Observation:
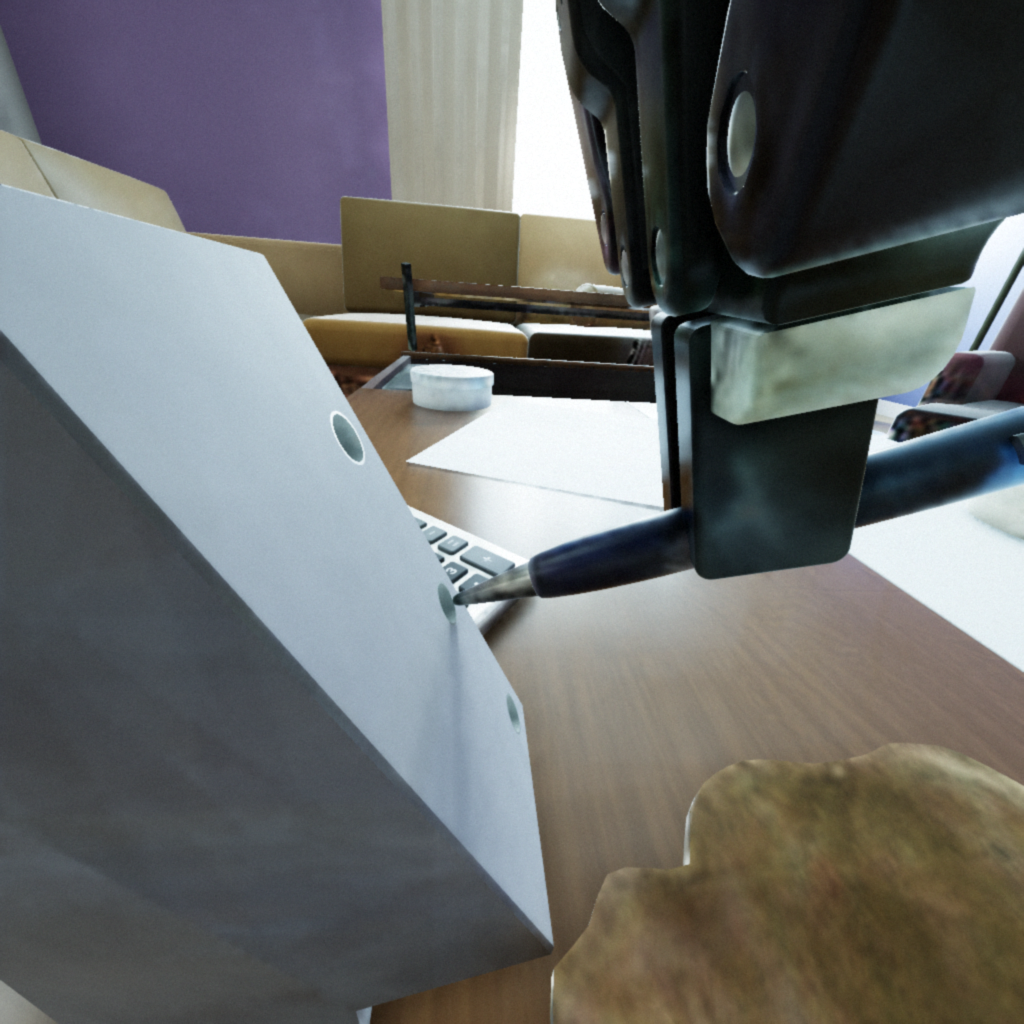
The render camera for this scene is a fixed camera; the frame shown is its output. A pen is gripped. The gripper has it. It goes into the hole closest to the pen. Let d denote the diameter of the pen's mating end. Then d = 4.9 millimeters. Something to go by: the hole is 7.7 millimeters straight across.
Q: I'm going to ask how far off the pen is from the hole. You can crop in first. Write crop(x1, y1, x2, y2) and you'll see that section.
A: crop(390, 470, 610, 690)
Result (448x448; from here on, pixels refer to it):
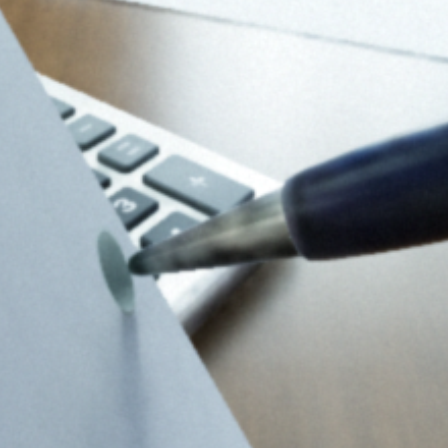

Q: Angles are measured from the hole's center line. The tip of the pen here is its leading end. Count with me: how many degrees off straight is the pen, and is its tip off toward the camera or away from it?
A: 8 degrees, away from the camera.

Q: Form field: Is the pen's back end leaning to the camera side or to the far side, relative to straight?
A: The back end leans 8° to the camera side.

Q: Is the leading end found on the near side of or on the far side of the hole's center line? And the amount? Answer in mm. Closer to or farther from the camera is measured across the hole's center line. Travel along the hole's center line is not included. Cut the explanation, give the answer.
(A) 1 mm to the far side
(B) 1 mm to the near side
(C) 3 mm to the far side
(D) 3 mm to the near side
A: C

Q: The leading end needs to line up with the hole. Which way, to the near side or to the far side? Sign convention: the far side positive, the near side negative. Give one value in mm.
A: -3

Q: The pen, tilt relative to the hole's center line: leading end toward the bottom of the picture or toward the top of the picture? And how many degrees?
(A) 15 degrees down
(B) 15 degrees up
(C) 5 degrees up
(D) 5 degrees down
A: C

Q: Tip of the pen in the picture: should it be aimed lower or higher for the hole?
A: lower
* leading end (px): (129,267)
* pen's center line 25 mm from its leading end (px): (379,197)
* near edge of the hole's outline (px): (103,275)
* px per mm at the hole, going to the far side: 3.3
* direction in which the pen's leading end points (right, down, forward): [-0.92, 0.30, 0.24]
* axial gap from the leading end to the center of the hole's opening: 0 mm
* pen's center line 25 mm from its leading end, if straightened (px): (374,174)
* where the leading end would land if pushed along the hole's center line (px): (125,268)
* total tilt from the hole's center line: 9 degrees
